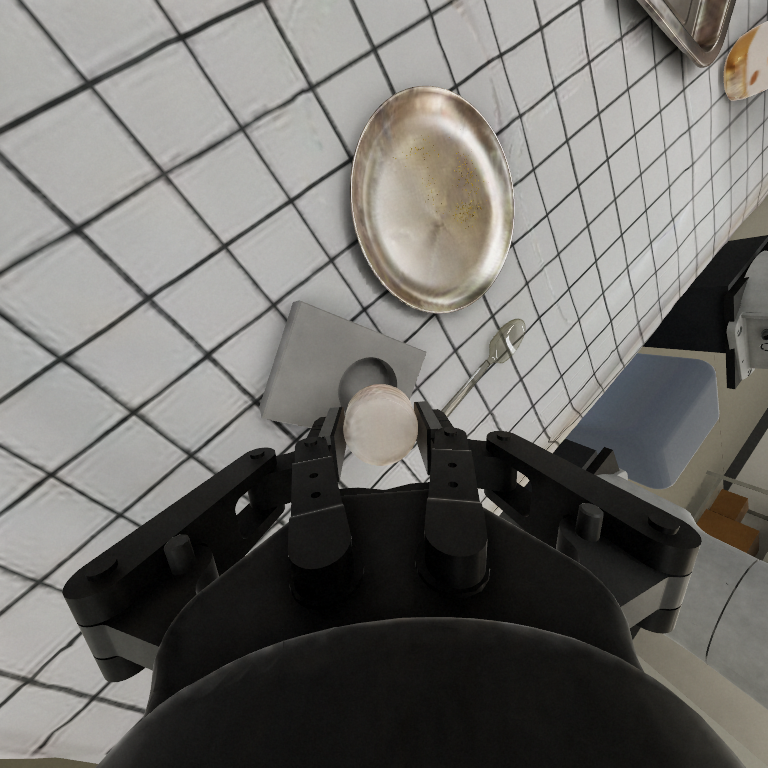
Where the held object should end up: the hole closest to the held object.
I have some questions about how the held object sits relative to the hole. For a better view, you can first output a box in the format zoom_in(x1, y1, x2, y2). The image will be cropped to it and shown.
zoom_in(310, 340, 450, 480)
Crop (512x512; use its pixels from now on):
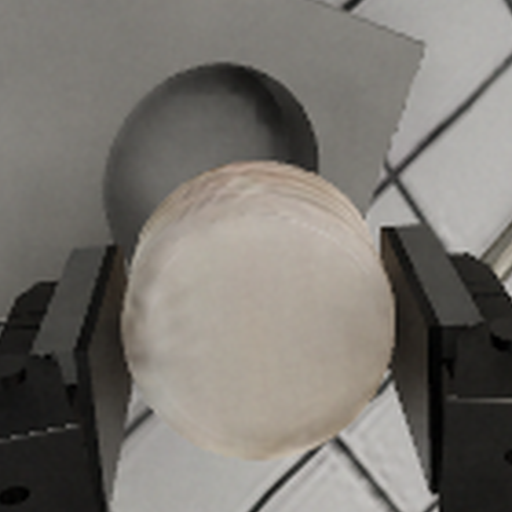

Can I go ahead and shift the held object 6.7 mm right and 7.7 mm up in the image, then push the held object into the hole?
No. Tilt the held object's back end 23.5 degrees right and 3.5 degrees up in the image, pivoting on its leading end. Then make that move, and push it straight in.

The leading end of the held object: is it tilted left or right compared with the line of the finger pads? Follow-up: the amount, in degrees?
Right, 0.3 degrees

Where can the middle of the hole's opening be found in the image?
(216, 183)

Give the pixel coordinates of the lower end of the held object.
(255, 283)

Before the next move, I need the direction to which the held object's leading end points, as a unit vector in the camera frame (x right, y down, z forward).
[-0.04, -0.29, 0.96]

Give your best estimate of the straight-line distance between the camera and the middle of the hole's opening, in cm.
19.0 cm

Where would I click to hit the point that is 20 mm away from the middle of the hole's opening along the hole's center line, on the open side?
(264, 211)

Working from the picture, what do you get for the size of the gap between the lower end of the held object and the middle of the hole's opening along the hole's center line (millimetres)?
31.0 mm

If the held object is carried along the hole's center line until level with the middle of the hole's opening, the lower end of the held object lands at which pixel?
(182, 229)
